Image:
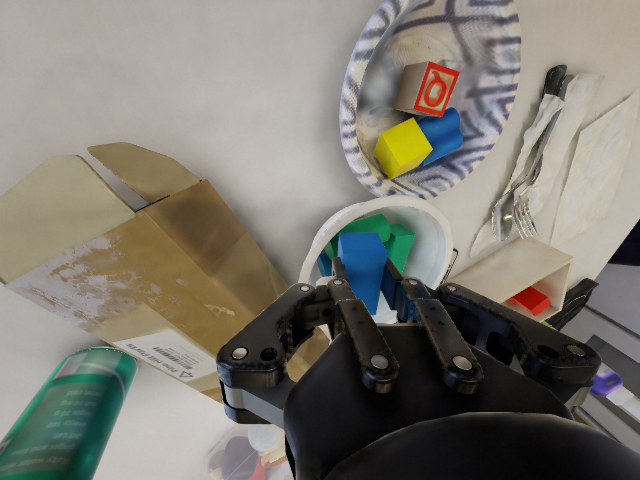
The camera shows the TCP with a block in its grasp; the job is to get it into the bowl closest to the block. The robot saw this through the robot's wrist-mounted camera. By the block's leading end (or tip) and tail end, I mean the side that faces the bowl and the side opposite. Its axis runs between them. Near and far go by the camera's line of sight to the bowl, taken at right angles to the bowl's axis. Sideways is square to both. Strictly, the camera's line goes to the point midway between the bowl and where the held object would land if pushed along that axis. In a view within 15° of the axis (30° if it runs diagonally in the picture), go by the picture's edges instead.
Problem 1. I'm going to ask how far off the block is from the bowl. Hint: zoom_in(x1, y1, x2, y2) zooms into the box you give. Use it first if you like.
zoom_in(140, 100, 490, 450)
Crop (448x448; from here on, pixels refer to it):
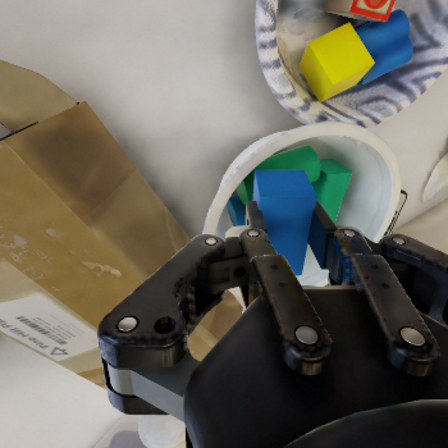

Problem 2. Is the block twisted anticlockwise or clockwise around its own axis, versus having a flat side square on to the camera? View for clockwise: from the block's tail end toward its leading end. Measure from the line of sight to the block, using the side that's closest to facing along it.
clockwise

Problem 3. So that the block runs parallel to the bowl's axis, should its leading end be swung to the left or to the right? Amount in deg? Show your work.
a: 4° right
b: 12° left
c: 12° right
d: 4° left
Leading end at (275, 209)
20 mm back along its center line: (280, 229)
If it were straight, that would be at (288, 228)
The difference has a component of 7.1 px to the left
At about 1.68 px/mm, that's 7.1 / 1.68 = 4.2 mm
Its tail end leans asin(4.2 / 20) = 12° that way, so its leading end points to the right
=> b

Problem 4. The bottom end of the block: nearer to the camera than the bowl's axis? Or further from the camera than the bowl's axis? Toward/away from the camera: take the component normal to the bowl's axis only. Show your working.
Leading end at (275, 209), bowl at (306, 225)
Gap along the axis ≈ 4.0 mm
Pushed straight in, it lands at (272, 205)
Its miss has a component of 36.0 px nearer to the camera
Scale that way ≈ 1.02 px/mm
Offset = 36.0 / 1.02 = 35.3 mm
=> nearer

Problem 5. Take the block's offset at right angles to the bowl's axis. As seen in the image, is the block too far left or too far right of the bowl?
Too far left

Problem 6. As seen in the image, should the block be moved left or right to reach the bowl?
Right

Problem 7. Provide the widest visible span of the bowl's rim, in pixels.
194 px

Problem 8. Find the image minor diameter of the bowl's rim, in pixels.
132 px

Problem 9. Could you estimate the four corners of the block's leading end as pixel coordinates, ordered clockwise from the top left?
(254, 168), (304, 168), (292, 243), (250, 243)

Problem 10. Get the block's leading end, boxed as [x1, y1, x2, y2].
[250, 168, 304, 243]

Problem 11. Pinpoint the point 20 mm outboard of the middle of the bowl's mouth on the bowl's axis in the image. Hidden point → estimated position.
(321, 244)

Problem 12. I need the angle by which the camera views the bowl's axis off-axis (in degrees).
49°

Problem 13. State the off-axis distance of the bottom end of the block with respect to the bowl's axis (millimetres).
36.9 mm
